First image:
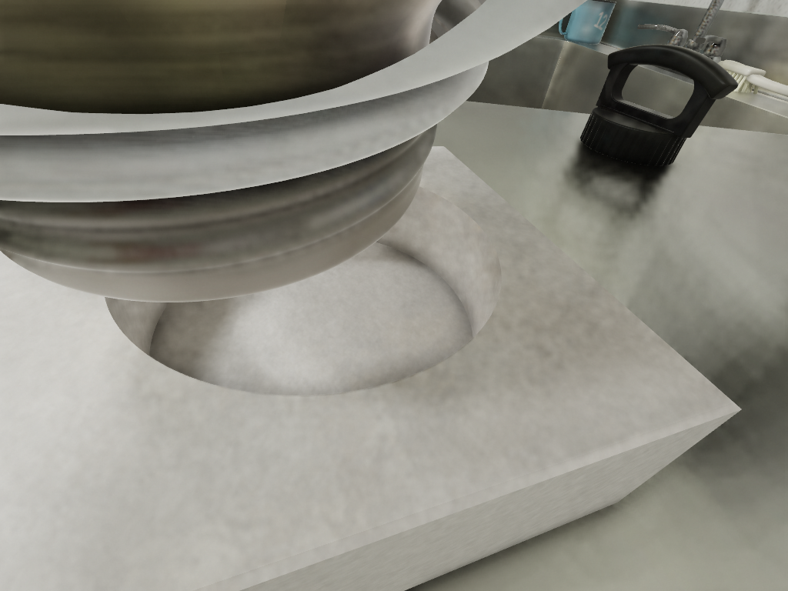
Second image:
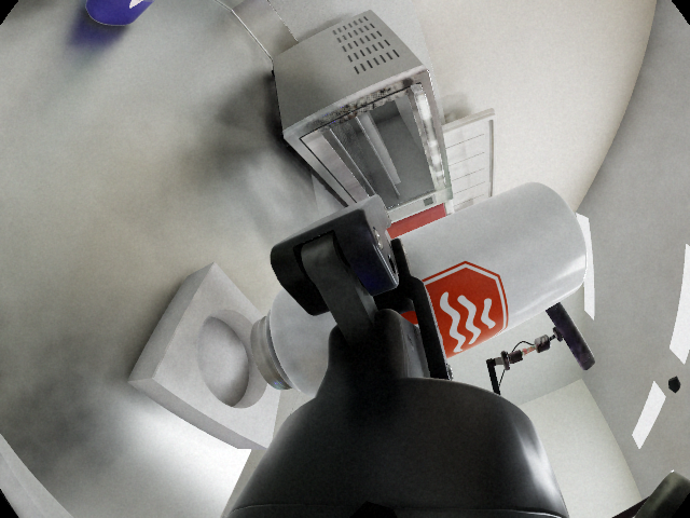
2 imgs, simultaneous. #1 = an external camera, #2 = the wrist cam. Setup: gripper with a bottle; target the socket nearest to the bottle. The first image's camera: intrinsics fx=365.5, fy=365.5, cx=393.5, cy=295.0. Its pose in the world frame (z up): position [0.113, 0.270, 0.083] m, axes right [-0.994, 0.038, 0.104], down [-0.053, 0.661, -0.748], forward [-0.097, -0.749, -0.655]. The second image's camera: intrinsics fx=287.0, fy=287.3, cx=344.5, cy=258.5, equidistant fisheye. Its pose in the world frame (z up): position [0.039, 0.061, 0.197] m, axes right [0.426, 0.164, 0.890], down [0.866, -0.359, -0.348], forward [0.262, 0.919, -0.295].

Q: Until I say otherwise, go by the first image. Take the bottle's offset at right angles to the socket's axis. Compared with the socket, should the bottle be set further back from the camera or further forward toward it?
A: Further back
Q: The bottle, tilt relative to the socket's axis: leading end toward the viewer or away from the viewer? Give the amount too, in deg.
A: Away, 10°
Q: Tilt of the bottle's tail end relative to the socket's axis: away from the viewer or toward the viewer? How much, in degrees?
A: Toward, 10°
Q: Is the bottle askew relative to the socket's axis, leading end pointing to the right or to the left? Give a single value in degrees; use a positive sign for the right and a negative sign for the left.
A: 4
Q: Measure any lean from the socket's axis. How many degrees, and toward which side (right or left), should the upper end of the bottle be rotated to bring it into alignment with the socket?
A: 4° to the right
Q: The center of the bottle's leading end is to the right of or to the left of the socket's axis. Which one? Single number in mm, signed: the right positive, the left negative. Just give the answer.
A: -14
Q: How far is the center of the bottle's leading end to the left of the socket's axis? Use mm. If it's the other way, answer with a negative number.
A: 14
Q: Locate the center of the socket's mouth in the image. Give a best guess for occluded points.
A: (321, 239)
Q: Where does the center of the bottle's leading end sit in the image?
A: (230, 150)
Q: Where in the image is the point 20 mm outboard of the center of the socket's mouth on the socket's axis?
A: (318, 144)
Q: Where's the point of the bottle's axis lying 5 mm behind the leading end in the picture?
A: (220, 116)
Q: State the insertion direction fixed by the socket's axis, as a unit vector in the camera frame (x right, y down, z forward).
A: [-0.10, 0.75, 0.66]
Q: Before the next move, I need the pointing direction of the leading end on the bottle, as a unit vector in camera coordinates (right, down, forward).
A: [-0.09, 0.62, 0.78]
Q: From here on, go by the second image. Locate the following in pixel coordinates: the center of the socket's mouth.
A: (236, 358)
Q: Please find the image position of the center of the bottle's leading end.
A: (272, 354)
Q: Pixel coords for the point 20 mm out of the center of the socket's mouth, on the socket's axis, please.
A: (255, 353)
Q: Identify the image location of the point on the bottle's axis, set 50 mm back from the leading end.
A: (331, 334)
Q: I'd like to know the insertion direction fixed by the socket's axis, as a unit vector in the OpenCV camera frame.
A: [-0.89, 0.35, 0.30]
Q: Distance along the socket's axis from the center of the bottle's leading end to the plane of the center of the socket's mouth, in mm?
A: 22 mm
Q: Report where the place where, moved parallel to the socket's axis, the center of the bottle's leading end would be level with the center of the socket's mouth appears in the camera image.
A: (251, 359)
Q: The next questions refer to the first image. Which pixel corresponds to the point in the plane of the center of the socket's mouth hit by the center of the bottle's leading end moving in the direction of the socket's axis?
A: (252, 270)
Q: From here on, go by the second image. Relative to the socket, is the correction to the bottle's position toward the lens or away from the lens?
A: Toward the lens
